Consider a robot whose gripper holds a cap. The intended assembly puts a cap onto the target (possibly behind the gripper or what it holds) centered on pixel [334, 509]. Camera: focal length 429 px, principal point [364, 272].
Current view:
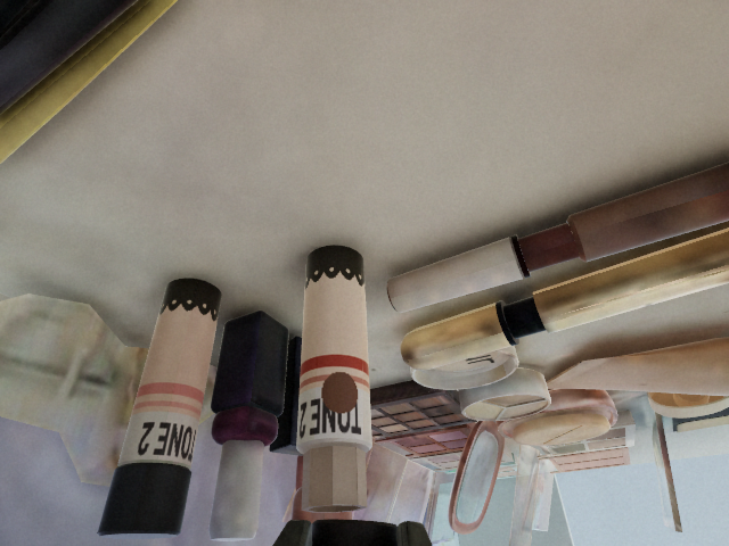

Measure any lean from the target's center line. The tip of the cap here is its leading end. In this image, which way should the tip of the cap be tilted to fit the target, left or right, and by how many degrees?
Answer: Left, 4.6 degrees
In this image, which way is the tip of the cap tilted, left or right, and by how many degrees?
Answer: Right, 4.6 degrees
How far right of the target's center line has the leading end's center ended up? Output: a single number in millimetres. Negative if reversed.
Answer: 5
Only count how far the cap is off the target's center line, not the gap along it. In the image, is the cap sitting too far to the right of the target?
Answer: Yes
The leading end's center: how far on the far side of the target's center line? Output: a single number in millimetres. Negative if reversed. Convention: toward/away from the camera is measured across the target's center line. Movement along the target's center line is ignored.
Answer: -2
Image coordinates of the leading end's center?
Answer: [355, 523]
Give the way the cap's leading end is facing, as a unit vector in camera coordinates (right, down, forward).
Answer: [0.04, -0.83, 0.56]
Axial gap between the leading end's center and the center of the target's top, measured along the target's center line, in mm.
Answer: 3 mm
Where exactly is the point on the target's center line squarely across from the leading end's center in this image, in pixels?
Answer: [334, 524]
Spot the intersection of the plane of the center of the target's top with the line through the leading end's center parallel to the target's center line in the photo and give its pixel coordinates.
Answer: [355, 507]
